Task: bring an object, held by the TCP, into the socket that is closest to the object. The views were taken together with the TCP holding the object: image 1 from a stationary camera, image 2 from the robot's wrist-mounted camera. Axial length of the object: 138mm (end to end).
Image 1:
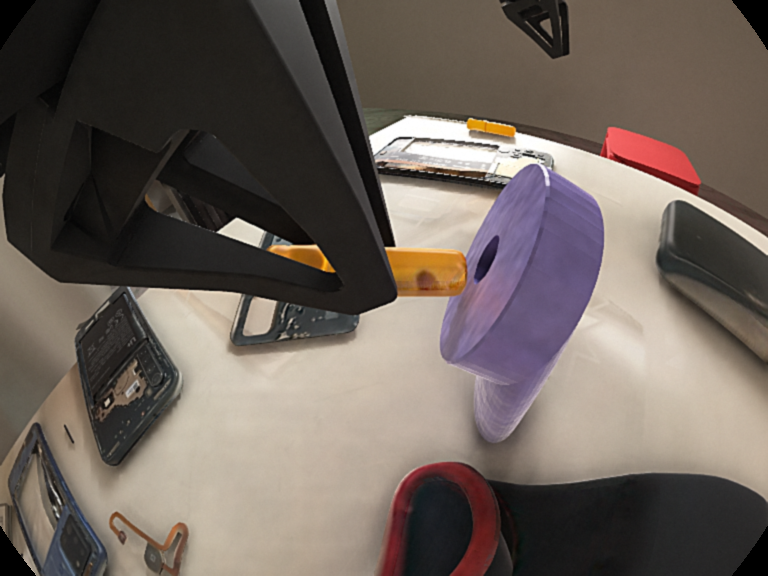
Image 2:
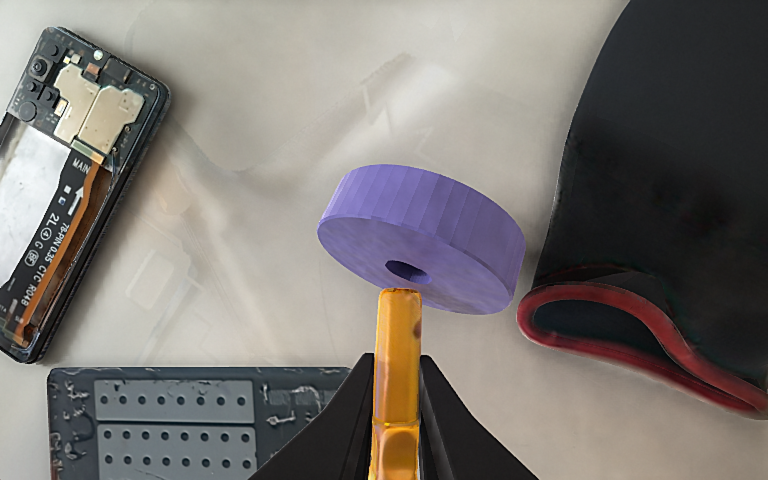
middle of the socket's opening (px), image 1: (486, 259)
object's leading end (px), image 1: (464, 273)
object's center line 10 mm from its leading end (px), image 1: (427, 272)
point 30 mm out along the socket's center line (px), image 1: (377, 209)
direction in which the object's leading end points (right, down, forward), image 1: [1.00, 0.01, -0.01]
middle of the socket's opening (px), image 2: (408, 272)
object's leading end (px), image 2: (400, 288)
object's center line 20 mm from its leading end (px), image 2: (397, 359)
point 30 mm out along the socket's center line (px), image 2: (365, 382)
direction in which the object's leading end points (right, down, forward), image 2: [0.05, -0.99, 0.16]
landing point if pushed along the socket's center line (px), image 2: (403, 280)
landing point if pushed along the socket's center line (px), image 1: (471, 276)
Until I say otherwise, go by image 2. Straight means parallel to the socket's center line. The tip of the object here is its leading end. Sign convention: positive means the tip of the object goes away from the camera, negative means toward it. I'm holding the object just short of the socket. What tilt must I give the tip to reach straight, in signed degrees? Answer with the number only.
13.7
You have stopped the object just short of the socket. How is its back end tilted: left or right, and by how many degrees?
Right, 19.3°
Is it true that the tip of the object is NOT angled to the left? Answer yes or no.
no
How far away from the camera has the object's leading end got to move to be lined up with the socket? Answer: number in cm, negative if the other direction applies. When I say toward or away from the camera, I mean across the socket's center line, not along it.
-0.85
